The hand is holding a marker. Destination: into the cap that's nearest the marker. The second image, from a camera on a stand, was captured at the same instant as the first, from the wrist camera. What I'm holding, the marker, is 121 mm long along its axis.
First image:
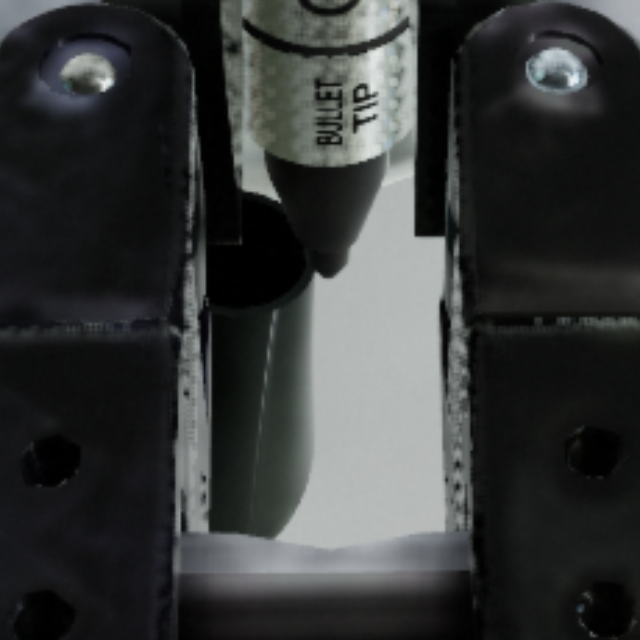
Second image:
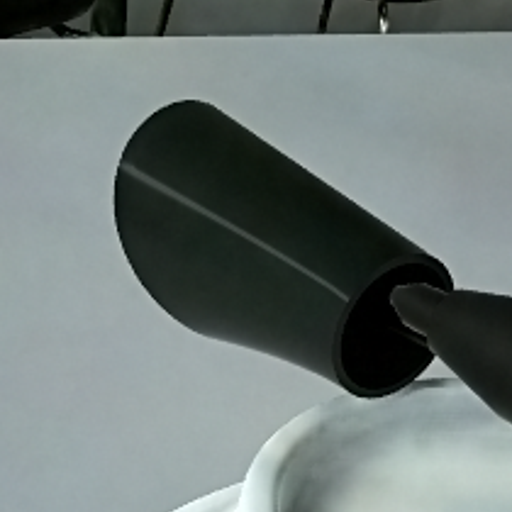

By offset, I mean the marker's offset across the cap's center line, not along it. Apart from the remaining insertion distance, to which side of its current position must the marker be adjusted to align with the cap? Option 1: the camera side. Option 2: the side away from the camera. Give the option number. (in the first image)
2
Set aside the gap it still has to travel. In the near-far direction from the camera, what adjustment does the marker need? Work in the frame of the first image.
Move it farther from the camera.
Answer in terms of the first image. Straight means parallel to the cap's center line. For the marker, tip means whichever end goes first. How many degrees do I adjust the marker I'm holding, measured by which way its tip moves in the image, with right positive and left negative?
-6°
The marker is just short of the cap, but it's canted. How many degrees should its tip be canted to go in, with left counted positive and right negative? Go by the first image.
+6°
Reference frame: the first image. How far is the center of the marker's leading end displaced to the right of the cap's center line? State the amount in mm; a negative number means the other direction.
8.7
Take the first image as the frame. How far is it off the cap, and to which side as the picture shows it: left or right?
8.7 mm to the right
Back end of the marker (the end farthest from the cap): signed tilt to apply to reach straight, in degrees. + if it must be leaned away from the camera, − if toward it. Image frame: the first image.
2°
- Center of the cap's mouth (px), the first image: [234, 251]
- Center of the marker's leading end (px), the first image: [328, 274]
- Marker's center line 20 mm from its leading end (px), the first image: [326, 124]
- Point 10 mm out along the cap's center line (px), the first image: [241, 179]
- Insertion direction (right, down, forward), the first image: [-0.15, 0.61, 0.78]
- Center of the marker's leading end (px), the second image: [393, 293]
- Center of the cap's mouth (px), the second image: [395, 327]
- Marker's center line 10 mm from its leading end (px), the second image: [479, 336]
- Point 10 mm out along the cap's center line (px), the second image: [464, 372]
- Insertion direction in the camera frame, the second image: [-0.64, -0.45, 0.62]
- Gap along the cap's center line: 7.0 mm
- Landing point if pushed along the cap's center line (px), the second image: [344, 261]
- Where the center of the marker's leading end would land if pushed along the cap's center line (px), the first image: [320, 323]
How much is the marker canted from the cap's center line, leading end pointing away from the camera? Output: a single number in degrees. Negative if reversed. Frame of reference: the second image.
-4
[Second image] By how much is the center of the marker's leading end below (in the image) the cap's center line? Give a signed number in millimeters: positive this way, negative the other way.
-2.5
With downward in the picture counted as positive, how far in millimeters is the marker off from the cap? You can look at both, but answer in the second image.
-2.5 mm
